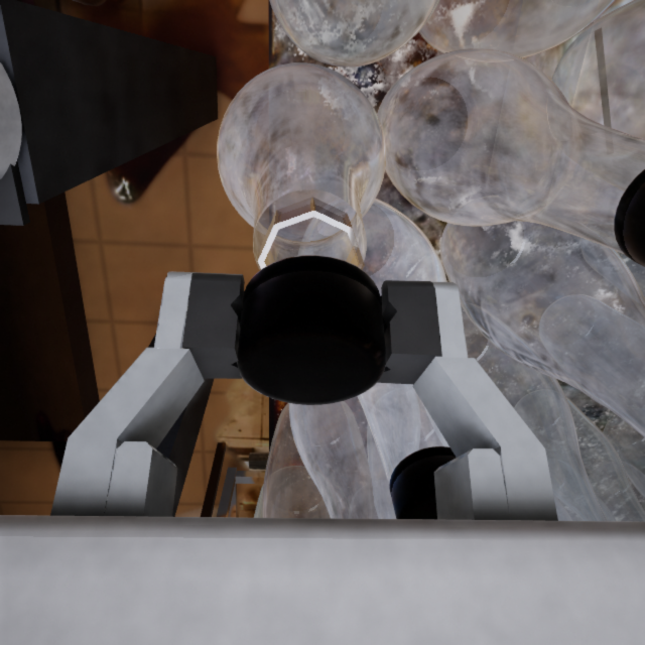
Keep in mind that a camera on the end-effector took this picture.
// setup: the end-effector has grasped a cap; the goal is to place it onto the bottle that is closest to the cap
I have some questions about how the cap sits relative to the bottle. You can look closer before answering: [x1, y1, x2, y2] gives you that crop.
[210, 200, 450, 440]
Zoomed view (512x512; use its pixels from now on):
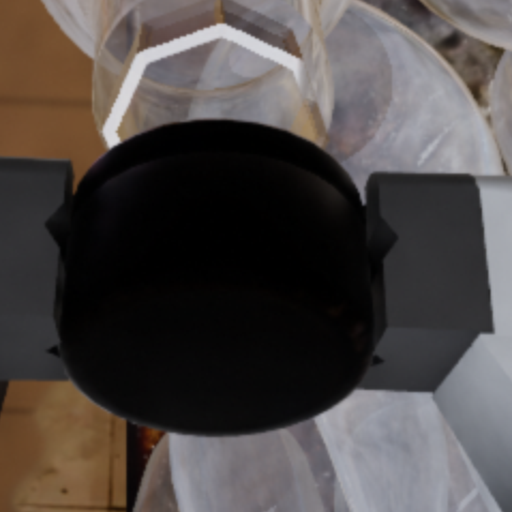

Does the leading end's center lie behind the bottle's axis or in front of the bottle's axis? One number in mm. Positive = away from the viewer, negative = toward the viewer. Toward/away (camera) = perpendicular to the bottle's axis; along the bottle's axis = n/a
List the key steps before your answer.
Leading end at (217, 221), bottle at (216, 135)
Gap along the axis ≈ 9.5 mm
Pushed straight on, it lands at (215, 187)
Its miss has a component of 51.5 px away from the viewer
Scale that way ≈ 8.52 px/mm
Offset = 51.5 / 8.52 = 6.0 mm
Final answer: 6.0

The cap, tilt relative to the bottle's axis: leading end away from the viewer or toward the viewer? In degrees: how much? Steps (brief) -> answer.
Leading end at (217, 221)
10 mm back along its center line: (217, 300)
If it were straight, that would be at (219, 264)
The difference has a component of 40.0 px away from the viewer
At about 9.23 px/mm, that's 40.0 / 9.23 = 4.3 mm
Its back end leans asin(4.3 / 10) = 25° that way, so its leading end points toward the viewer
Final answer: 25° toward

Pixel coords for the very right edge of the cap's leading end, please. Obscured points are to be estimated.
(363, 218)

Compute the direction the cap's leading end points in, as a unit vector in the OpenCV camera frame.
[-0.01, -0.79, 0.62]

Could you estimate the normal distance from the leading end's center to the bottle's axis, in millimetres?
6.1
